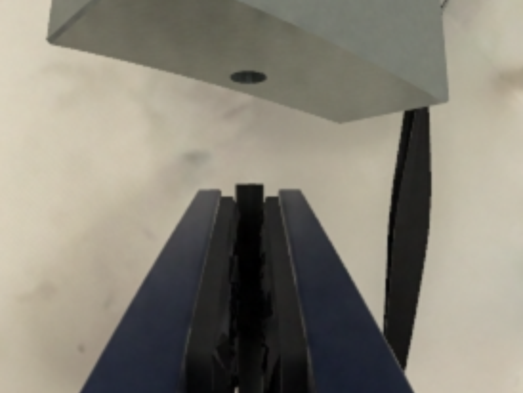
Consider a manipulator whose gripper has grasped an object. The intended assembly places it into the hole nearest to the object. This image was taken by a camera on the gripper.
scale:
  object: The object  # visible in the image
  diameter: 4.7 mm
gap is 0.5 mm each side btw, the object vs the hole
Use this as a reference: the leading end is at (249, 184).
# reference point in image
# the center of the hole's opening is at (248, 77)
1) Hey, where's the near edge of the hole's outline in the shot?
(248, 70)
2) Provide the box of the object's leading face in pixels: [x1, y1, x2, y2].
[235, 183, 263, 184]
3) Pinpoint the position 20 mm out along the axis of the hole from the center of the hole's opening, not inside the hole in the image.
(246, 203)
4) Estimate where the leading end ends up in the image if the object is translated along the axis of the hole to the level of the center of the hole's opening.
(250, 94)
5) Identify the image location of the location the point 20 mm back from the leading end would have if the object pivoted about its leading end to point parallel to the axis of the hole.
(248, 305)
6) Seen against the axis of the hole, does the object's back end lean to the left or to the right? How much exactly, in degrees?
right, 0.8°
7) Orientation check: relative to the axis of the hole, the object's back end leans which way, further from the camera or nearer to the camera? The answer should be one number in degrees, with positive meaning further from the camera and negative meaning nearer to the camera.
7.9
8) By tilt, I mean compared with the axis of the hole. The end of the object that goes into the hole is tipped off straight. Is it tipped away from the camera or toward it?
toward
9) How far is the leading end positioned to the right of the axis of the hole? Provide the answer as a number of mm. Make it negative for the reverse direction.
0
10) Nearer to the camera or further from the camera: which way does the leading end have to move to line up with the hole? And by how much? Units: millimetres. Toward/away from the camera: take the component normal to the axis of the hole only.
nearer, 8 mm
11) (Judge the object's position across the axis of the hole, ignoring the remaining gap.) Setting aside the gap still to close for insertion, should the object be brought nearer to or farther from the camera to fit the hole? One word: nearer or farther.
nearer
